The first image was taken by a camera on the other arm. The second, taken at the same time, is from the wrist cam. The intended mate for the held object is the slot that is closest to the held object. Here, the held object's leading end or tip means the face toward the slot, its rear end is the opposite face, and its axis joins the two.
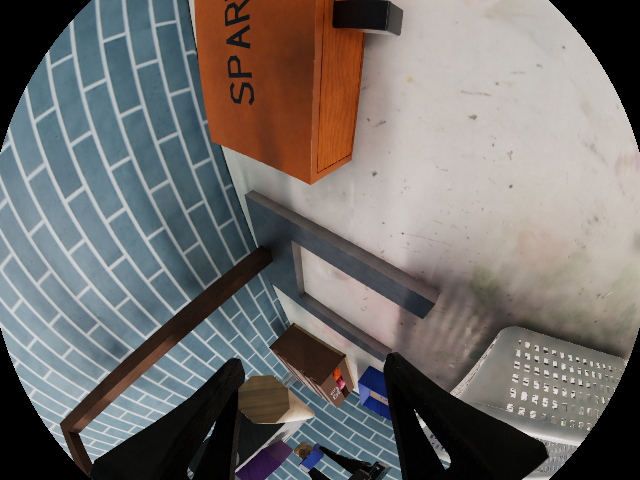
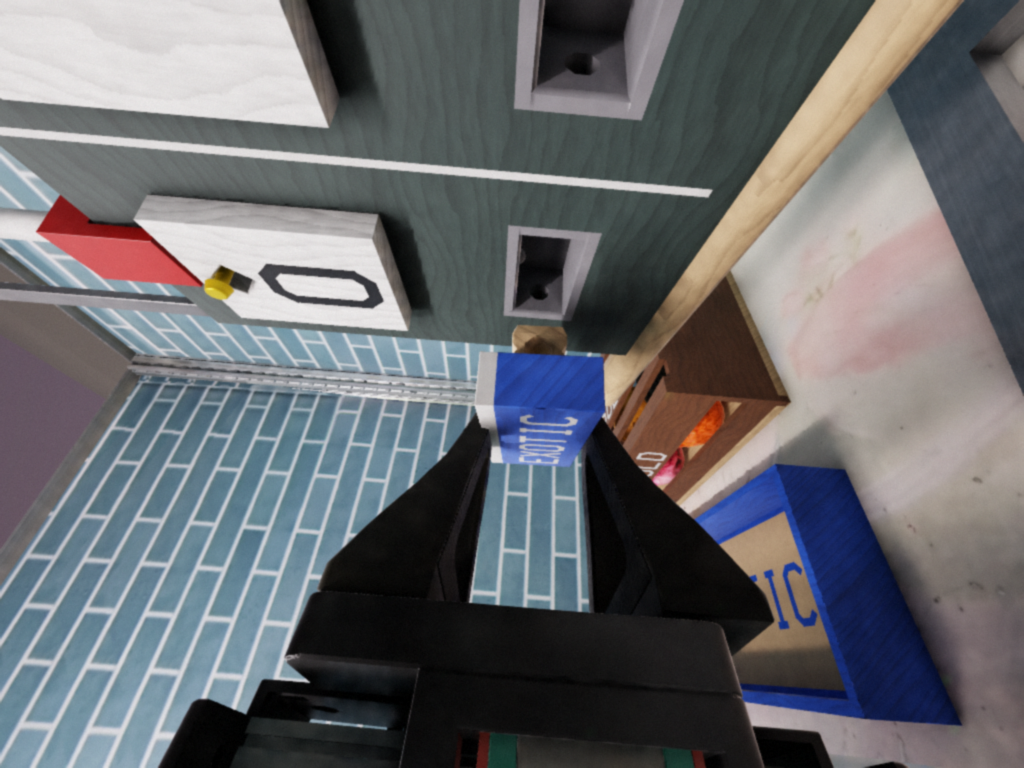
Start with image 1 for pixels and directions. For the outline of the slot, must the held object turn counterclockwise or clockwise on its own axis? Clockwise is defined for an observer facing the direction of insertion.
Clockwise

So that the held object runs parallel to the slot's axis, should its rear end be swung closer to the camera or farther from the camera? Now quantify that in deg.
0 deg

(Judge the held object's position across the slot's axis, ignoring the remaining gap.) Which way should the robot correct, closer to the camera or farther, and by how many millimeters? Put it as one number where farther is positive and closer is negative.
-17.8 mm

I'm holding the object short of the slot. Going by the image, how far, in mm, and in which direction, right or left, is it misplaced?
2.9 mm, right

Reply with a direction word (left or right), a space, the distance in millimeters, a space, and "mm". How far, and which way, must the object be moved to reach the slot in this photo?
left 2.9 mm
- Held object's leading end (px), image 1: [298, 445]
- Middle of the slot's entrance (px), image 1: [286, 439]
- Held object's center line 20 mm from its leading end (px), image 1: [308, 453]
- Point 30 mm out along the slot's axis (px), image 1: [303, 451]
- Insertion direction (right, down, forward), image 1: [-0.79, -0.45, 0.43]
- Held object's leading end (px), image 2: [537, 351]
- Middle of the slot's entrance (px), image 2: [544, 280]
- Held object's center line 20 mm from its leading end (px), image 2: [535, 400]
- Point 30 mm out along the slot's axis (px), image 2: [541, 356]
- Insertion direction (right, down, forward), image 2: [0.06, -0.92, 0.38]
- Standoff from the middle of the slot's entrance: 18.8 mm
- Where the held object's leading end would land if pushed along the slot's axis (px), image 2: [539, 308]
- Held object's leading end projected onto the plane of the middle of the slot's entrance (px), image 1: [288, 438]

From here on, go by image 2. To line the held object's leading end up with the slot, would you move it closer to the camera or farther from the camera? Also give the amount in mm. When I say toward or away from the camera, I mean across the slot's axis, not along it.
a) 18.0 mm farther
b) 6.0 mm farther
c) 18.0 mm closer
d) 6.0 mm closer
c

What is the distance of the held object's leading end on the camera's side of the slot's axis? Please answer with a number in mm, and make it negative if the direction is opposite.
-18.0
